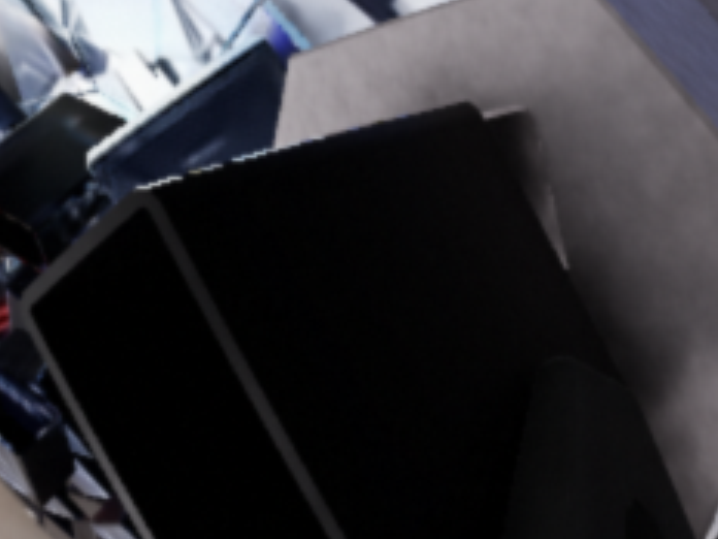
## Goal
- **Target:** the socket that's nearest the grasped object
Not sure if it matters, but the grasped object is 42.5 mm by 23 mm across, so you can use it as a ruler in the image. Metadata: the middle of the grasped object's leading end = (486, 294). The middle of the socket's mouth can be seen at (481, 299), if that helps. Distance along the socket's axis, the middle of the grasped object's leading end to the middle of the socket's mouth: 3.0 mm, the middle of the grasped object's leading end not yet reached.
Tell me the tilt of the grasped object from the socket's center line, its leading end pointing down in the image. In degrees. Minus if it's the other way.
-3.7

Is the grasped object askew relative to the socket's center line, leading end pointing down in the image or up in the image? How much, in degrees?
Up, 3.7°

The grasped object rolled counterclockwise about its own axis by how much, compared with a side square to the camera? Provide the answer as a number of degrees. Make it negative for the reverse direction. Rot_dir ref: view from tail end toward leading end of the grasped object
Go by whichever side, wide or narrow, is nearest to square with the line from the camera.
-3.3

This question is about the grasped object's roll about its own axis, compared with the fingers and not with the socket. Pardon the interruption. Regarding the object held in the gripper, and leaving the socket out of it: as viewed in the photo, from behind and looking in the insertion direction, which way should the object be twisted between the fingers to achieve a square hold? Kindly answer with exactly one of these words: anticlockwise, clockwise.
clockwise

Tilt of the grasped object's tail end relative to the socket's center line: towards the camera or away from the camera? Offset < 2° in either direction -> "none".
none

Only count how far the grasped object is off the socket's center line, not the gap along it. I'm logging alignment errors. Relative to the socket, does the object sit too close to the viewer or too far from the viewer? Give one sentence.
It sits too close to the viewer.

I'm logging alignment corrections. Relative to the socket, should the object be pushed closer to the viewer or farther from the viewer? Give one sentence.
It should be pushed farther from the viewer.

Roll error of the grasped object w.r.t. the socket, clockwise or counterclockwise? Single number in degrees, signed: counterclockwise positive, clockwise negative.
16.1

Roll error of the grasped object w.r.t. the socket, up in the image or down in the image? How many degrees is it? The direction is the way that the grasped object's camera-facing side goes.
Up, 16.1°

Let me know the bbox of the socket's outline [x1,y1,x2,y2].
[361, 100, 607, 471]

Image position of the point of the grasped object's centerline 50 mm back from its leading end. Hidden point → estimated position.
(203, 467)

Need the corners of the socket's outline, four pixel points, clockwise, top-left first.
(361, 144), (531, 100), (607, 465), (439, 471)

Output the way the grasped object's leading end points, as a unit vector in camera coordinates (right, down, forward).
[0.48, -0.38, 0.79]

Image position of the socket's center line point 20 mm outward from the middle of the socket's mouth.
(389, 342)

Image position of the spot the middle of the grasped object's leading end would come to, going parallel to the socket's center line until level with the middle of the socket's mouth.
(498, 289)
